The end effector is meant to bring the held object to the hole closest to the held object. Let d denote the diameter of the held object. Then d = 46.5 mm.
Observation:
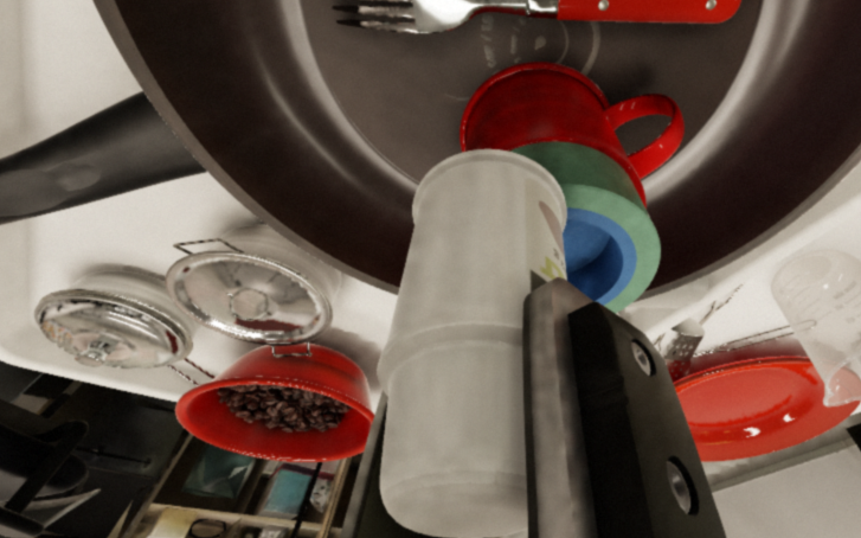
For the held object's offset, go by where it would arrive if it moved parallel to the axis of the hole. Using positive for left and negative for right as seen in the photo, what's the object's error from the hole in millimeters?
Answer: +20.5 mm
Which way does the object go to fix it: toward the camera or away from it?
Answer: Away from the camera, 28.5 mm.
